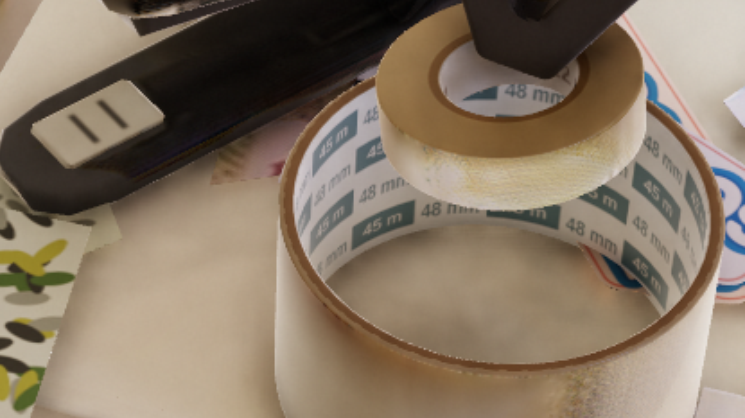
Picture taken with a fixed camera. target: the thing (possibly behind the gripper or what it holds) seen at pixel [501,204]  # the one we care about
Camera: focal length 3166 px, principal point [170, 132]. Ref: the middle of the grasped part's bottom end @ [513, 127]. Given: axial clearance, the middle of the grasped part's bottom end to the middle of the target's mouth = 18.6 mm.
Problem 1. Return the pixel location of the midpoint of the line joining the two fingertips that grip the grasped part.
[527, 39]
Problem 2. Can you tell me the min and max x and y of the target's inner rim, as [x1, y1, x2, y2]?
[293, 61, 707, 362]
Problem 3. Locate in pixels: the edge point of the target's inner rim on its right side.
[710, 225]
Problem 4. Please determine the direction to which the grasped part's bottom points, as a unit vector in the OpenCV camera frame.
[0.13, 0.78, 0.61]
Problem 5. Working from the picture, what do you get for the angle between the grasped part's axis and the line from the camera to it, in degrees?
52°
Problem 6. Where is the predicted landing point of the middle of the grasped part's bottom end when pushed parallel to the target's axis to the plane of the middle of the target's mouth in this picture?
[506, 198]
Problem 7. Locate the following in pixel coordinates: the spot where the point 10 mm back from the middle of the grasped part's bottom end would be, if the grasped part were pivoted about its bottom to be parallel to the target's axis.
[517, 87]
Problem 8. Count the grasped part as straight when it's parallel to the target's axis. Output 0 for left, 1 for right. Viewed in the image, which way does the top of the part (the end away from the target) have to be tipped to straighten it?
1
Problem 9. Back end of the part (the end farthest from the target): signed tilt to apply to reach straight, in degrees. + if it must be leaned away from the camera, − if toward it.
-6°
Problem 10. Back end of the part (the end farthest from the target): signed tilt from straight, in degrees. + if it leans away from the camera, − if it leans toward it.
6°
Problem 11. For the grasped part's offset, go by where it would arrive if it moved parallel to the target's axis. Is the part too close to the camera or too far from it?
Too far
